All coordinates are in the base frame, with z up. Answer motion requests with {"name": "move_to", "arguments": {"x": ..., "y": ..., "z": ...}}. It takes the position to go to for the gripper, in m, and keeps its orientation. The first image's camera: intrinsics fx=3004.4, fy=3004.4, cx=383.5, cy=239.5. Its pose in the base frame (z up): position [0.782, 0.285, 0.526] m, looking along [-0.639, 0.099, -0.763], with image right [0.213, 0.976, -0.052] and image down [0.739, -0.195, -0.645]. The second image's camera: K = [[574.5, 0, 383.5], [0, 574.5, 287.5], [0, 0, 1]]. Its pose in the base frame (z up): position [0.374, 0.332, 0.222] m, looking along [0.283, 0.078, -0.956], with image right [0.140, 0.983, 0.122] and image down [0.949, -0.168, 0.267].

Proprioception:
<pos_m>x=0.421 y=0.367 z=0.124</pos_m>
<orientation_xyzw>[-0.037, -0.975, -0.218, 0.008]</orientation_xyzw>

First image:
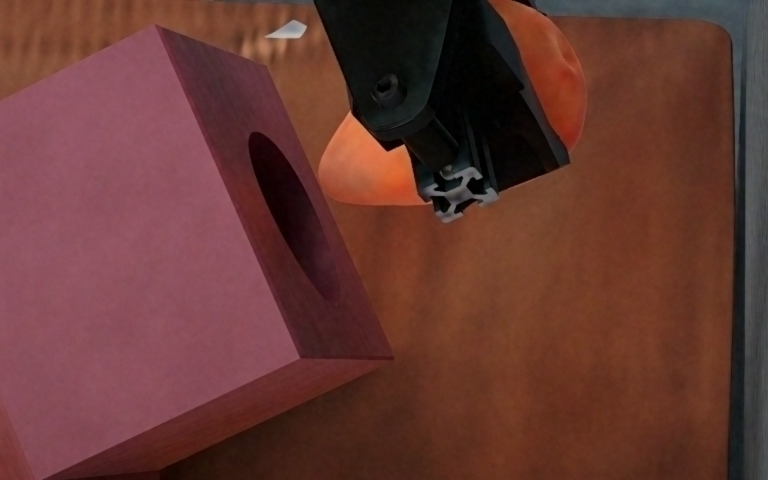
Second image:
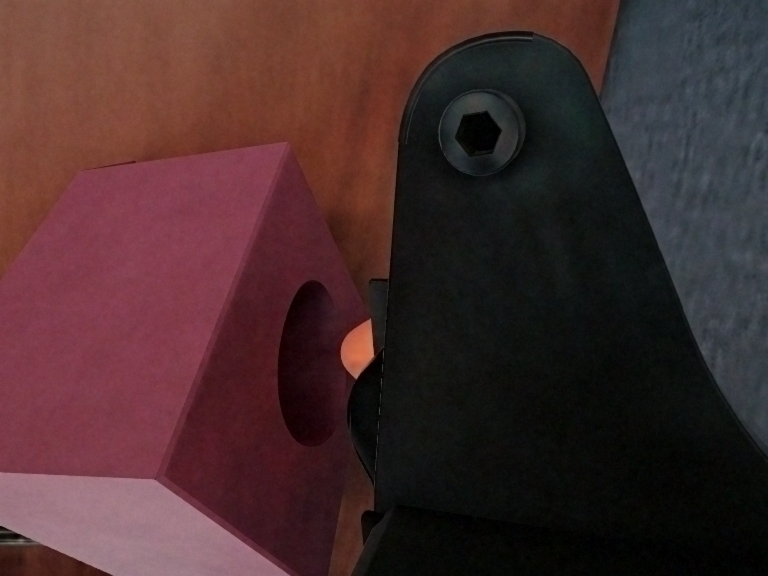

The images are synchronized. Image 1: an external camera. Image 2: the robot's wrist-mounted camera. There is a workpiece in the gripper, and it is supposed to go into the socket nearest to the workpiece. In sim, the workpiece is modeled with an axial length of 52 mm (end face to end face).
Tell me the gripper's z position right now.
0.124 m
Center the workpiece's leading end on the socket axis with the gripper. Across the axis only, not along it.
{"name": "move_to", "arguments": {"x": 0.424, "y": 0.367, "z": 0.124}}
